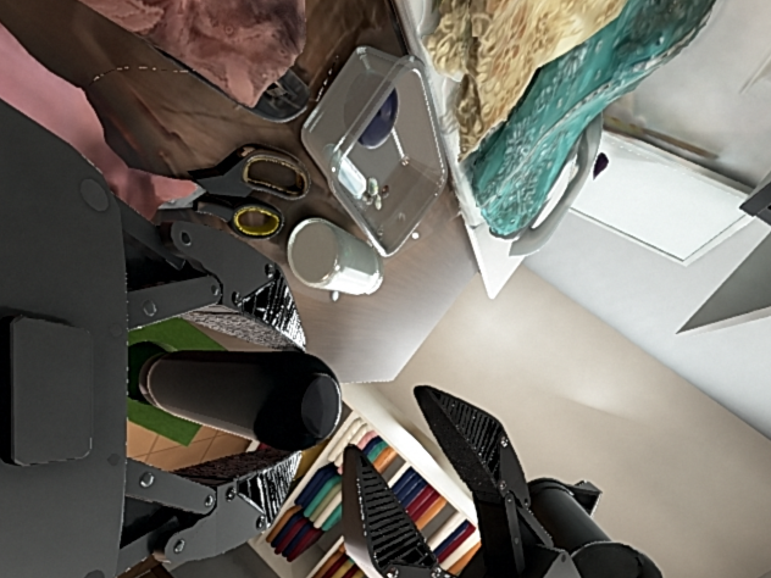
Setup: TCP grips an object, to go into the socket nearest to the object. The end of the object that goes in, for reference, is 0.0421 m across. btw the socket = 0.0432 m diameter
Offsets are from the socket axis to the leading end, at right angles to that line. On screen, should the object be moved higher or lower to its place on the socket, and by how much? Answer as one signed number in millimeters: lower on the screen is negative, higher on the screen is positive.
+3.5 mm
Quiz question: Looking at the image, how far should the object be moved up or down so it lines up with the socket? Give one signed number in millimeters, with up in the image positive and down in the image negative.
+3.5 mm
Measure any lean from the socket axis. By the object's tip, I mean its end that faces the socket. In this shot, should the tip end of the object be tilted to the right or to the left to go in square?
It should be tilted to the right.
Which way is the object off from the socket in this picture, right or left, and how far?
Right, 2.6 mm
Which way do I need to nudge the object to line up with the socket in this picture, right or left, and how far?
Left, 2.6 mm
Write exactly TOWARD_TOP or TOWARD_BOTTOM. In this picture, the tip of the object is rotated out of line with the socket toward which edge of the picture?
TOWARD_TOP
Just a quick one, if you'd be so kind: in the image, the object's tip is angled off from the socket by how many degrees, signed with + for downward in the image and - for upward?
-2°
